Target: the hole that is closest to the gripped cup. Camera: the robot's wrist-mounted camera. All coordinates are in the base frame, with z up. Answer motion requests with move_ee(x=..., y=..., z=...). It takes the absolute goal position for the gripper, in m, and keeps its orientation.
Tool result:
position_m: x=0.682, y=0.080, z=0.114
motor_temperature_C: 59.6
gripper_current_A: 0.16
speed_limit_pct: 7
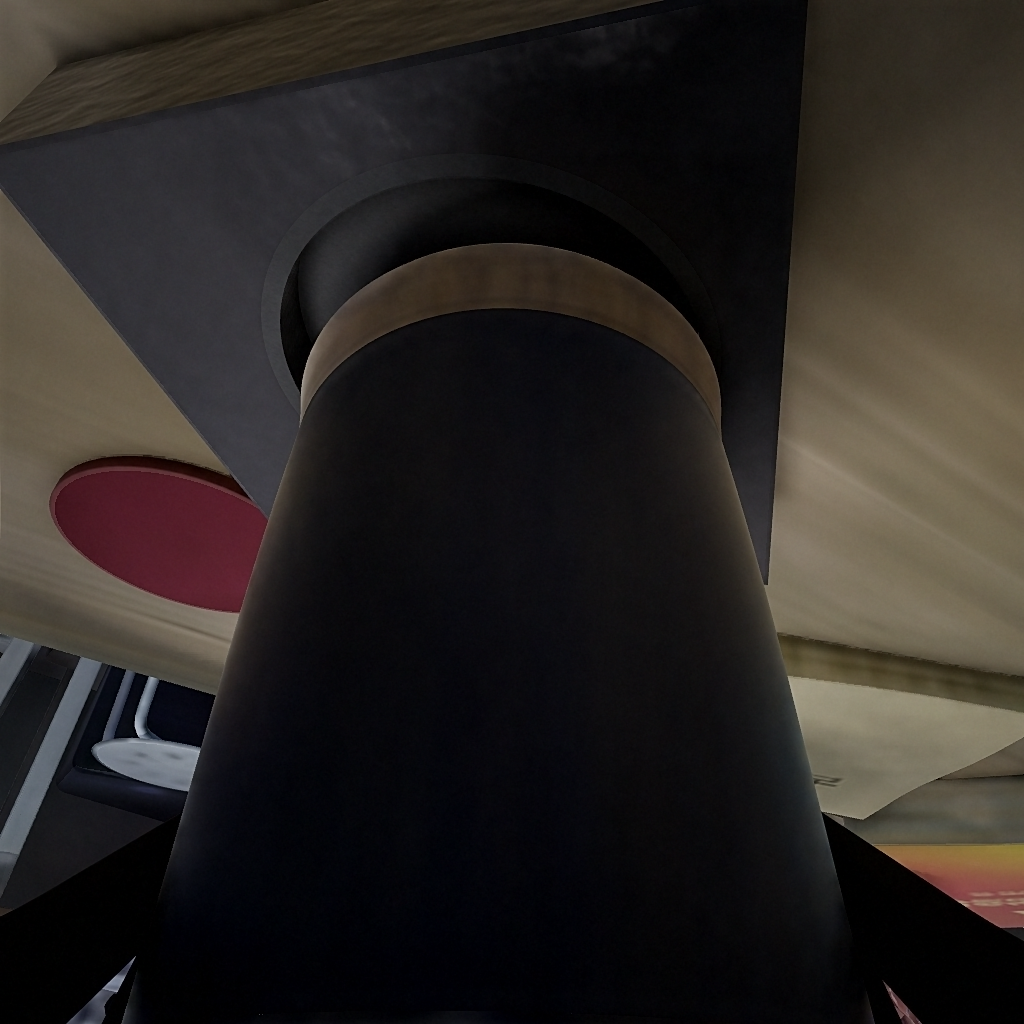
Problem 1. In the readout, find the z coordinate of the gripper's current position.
0.114
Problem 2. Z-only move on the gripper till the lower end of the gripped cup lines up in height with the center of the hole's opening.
move_ee(x=0.682, y=0.080, z=0.107)
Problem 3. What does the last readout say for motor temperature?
59.6 C
